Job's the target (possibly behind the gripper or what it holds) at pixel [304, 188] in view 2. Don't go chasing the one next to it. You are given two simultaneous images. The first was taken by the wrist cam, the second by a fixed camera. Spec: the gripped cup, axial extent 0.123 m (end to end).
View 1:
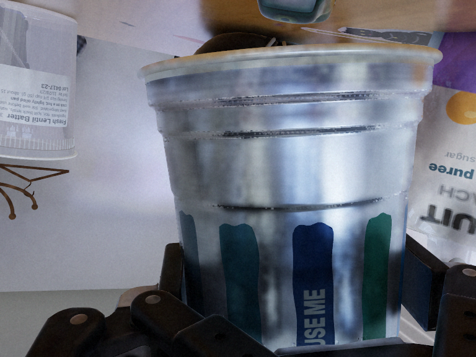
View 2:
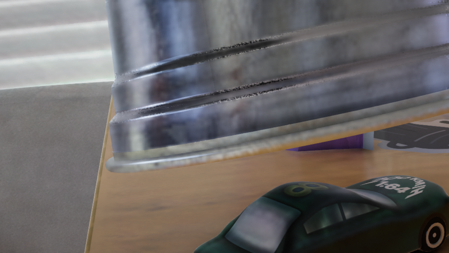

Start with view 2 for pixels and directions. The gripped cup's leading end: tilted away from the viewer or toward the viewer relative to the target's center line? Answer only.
toward
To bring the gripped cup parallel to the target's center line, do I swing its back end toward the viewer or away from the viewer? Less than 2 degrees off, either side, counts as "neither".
toward
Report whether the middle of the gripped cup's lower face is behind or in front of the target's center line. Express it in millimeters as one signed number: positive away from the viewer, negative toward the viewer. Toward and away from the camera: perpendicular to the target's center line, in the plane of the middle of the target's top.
2.9
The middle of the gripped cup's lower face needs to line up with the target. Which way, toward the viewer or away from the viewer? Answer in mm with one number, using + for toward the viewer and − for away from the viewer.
2.9
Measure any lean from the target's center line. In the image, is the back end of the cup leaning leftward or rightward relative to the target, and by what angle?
Leftward, 7.3°
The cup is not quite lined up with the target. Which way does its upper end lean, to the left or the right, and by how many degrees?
To the left, 7.3°
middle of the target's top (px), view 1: (286, 20)
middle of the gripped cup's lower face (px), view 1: (283, 66)
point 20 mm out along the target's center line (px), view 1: (273, 82)
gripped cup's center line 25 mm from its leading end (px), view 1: (285, 140)
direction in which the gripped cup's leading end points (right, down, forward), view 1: [-0.05, -0.99, -0.15]
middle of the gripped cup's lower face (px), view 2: (302, 129)
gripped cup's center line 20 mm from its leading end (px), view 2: (286, 48)
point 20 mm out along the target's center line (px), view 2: (299, 108)
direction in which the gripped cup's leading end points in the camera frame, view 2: [0.20, 0.98, 0.05]
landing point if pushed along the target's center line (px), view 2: (306, 184)
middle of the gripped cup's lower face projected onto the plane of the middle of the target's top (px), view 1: (292, 22)
